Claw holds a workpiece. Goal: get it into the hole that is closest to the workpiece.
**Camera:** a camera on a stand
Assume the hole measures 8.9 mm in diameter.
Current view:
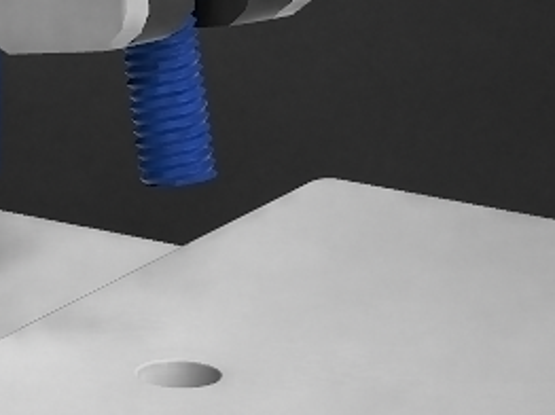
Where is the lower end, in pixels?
(178,179)

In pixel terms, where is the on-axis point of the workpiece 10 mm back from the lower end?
(166,87)

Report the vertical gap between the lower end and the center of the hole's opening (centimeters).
2.2 cm

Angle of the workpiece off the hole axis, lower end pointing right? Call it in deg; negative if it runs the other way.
10

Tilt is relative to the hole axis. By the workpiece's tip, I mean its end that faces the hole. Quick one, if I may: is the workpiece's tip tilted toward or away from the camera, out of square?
Toward

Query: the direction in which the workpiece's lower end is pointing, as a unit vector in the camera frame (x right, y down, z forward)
[0.14, 0.97, 0.18]

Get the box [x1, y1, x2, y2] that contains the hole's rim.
[137, 359, 220, 386]

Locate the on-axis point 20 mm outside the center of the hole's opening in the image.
(184,195)

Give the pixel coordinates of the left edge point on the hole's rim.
(136,371)

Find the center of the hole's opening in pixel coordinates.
(178,373)

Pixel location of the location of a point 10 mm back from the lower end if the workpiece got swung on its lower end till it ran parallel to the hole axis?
(181,88)

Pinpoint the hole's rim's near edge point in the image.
(178,387)

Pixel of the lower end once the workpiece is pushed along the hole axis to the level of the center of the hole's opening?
(172,372)
